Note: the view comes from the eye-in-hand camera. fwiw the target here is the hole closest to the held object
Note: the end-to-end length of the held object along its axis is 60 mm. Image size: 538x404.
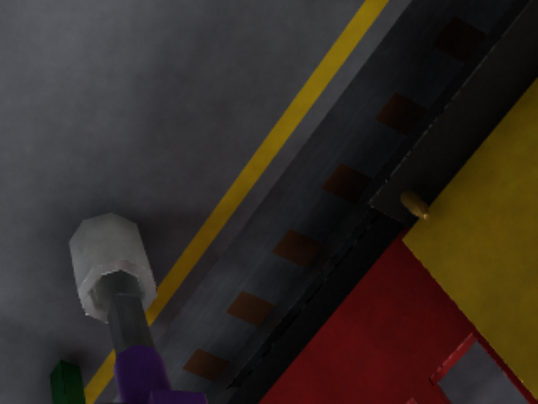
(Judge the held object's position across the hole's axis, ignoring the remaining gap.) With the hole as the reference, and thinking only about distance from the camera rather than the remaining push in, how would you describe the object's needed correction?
Further from the camera
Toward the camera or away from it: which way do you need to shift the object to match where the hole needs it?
Away
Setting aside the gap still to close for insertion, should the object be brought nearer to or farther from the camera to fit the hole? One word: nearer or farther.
farther
